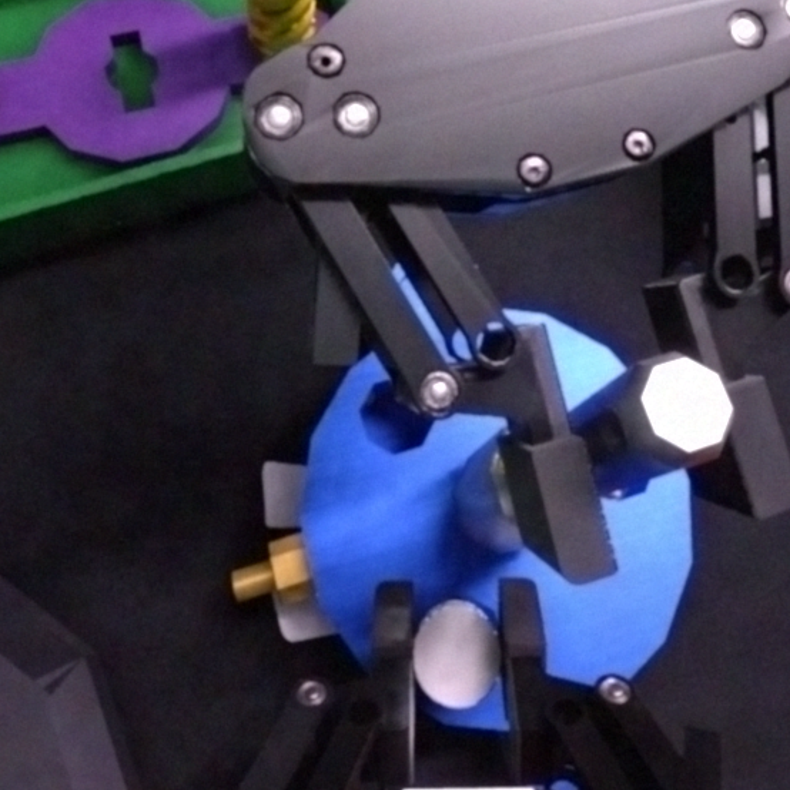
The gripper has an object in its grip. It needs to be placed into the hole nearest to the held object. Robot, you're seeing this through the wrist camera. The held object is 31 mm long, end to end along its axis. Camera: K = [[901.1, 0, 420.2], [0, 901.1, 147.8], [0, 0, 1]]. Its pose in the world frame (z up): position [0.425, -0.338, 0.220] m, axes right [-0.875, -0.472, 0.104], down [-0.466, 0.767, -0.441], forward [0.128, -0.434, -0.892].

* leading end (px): (455, 643)
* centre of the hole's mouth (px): (462, 641)
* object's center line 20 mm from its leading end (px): (456, 651)
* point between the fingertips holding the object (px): (455, 617)
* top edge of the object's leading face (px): (454, 600)
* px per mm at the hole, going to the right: 4.2
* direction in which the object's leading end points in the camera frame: [0.03, 0.42, 0.91]

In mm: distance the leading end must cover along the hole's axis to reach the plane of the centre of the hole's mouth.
Can't tell exactly from nearly end-on: roughly 0 to 12 mm. A side view would help.
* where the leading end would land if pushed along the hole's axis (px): (453, 642)

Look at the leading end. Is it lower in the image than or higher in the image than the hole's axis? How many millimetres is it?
0 mm

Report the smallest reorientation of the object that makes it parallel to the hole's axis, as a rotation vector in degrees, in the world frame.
[5, -6, 0]

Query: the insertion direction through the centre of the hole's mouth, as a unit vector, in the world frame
[0.00, 0.00, -1.00]

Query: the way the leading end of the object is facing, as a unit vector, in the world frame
[-0.10, -0.09, -0.99]

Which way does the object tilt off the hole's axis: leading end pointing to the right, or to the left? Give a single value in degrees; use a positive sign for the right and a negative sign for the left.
7.5

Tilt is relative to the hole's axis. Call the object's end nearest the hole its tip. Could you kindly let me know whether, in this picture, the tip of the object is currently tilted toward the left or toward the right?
The tip is tilted toward the right.

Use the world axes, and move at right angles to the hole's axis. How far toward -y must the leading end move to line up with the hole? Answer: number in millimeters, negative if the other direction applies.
1

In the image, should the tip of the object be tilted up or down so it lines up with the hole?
down
